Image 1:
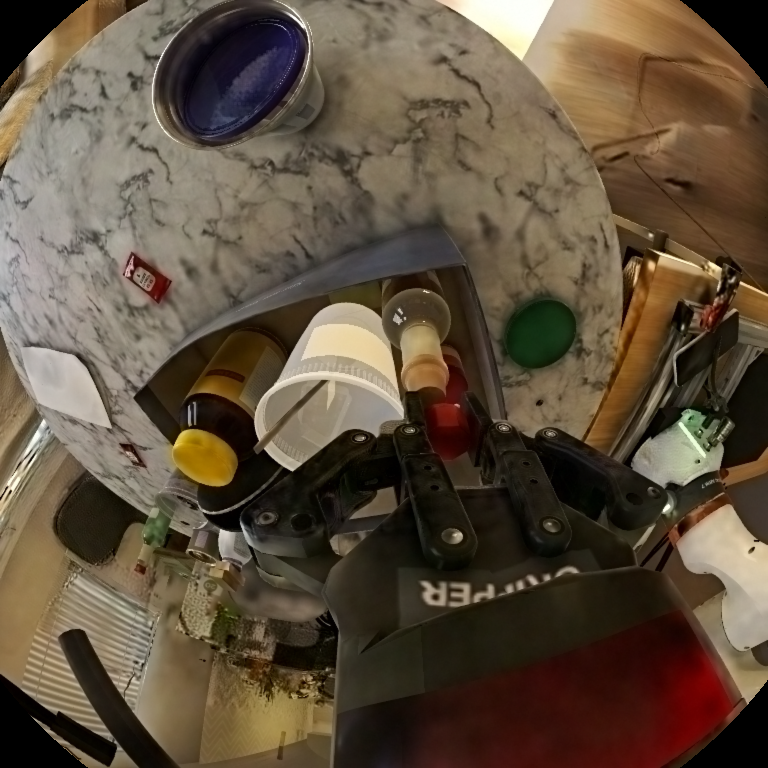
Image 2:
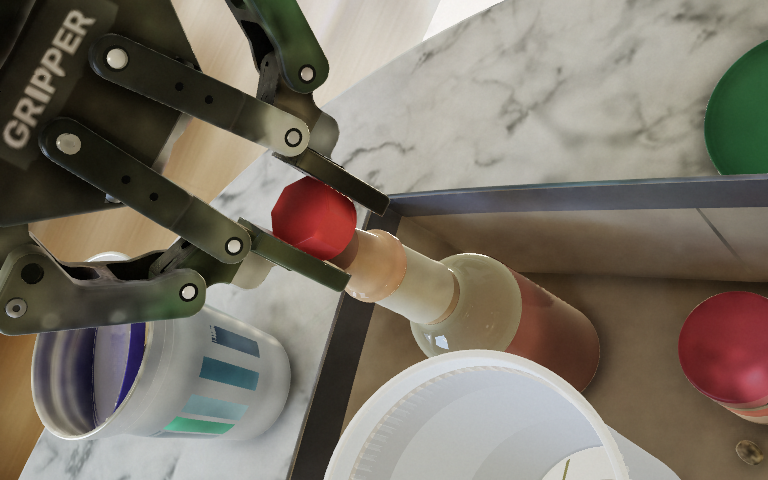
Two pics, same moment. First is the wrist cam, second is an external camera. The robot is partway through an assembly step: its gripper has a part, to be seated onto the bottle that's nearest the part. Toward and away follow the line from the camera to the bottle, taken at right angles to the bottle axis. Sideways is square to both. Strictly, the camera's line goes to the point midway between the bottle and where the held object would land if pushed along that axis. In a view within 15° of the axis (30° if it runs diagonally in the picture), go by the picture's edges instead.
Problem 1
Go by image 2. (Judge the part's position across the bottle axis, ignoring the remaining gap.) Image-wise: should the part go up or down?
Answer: Down
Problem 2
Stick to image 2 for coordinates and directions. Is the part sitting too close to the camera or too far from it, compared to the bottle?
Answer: Too close
